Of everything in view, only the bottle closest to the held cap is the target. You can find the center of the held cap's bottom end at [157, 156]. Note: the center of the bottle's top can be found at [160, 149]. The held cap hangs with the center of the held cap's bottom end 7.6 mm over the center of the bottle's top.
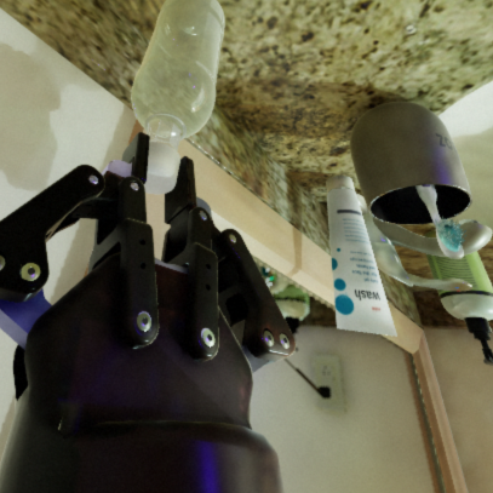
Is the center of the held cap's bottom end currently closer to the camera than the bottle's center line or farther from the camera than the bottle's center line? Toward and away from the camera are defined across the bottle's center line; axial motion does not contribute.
Closer

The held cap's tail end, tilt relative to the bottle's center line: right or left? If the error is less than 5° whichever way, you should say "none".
none
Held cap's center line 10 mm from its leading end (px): [154, 170]
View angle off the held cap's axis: 54°
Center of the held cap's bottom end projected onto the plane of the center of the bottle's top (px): [160, 146]
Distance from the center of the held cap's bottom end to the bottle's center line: 3.4 mm
